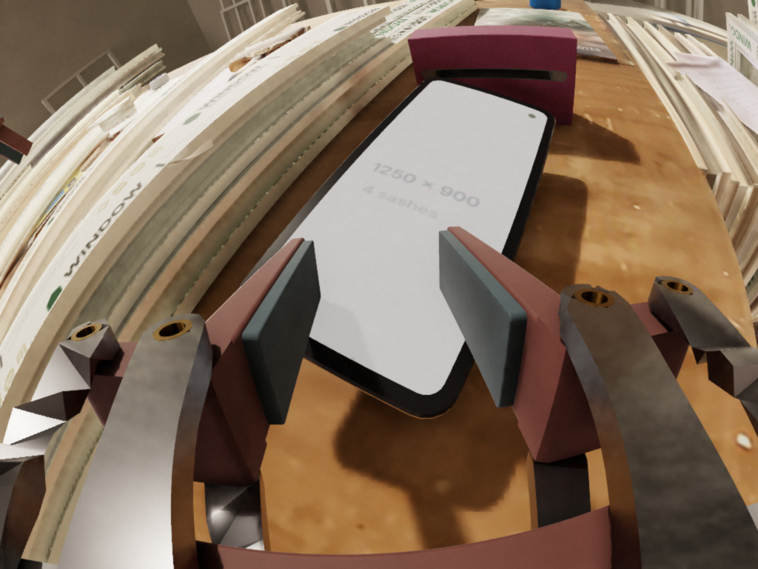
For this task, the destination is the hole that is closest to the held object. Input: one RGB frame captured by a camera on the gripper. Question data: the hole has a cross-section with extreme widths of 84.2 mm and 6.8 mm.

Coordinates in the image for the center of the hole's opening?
(493, 73)
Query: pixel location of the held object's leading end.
(492, 94)
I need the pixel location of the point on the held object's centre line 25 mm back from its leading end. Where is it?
(481, 111)
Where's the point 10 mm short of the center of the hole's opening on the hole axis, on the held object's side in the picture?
(493, 78)
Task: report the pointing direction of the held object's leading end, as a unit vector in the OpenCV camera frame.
[0.48, -0.77, 0.42]
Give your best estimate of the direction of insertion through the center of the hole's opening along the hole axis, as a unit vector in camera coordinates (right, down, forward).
[0.28, -0.82, 0.50]
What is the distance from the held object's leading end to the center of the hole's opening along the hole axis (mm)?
37.7
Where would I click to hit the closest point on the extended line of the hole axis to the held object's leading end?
(492, 94)
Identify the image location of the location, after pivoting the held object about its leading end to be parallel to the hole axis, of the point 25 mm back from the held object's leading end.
(491, 112)
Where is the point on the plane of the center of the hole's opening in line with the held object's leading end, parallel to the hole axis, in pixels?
(493, 73)
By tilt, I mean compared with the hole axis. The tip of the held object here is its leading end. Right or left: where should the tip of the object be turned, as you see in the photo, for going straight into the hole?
left
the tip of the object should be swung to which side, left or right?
left
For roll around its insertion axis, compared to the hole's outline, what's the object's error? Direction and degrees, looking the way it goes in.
Clockwise 13°
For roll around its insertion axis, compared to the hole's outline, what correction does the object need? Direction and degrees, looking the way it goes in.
Counterclockwise 13°
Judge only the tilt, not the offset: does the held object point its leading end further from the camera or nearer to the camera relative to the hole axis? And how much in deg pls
1 degree nearer
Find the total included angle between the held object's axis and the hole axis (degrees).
13
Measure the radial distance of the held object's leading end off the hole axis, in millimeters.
0.3
